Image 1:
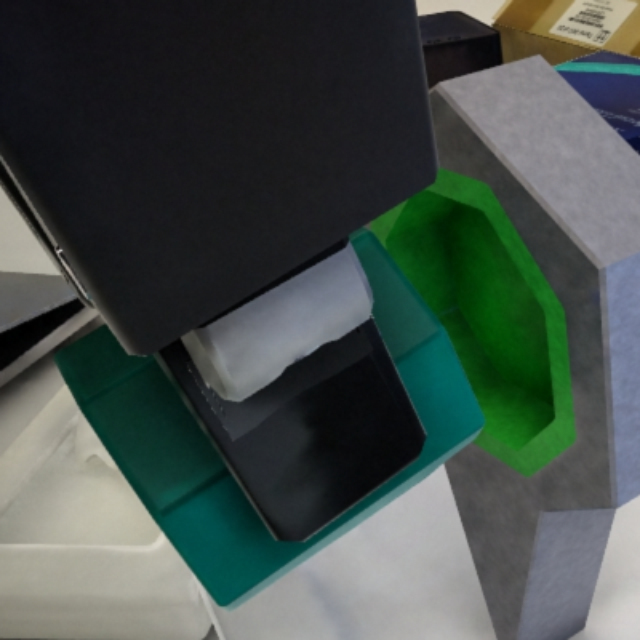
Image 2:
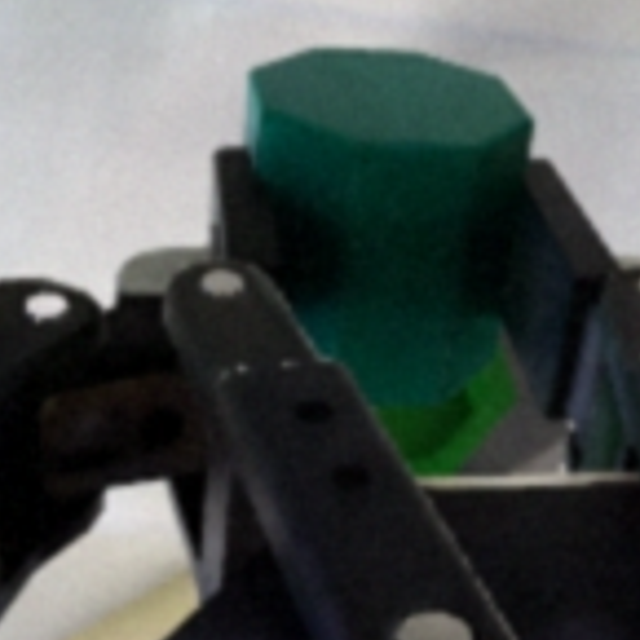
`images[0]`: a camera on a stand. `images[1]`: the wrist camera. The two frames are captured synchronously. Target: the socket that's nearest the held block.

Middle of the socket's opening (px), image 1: (464, 323)
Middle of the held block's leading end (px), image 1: (399, 325)
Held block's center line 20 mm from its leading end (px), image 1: (277, 404)
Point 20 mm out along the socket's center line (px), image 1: (349, 373)
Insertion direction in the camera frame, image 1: [0.78, -0.36, 0.51]
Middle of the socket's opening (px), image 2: (361, 364)
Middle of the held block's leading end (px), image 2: (362, 337)
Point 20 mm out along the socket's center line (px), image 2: (369, 276)
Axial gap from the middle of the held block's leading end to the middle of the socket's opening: 12 mm
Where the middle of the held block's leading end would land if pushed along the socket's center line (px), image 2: (357, 387)
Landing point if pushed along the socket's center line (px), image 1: (466, 297)
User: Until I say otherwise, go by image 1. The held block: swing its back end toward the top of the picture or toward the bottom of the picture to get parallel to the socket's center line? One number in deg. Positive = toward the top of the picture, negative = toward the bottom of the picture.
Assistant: 9.9
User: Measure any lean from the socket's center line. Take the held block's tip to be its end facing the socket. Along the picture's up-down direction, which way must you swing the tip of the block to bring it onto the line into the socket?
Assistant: Downward
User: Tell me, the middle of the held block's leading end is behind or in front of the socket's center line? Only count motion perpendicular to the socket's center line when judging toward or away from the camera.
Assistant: In front
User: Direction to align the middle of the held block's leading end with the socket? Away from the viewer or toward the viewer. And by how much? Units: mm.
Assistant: 4 mm away
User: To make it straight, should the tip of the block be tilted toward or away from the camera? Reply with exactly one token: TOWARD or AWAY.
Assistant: AWAY
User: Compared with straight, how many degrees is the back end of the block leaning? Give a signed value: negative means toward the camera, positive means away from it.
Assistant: +11.7°
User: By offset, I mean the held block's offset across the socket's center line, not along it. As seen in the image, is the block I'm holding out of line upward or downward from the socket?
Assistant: upward
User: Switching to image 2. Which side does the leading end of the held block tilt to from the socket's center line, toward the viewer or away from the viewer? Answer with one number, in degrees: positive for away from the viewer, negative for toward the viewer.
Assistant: -15.2
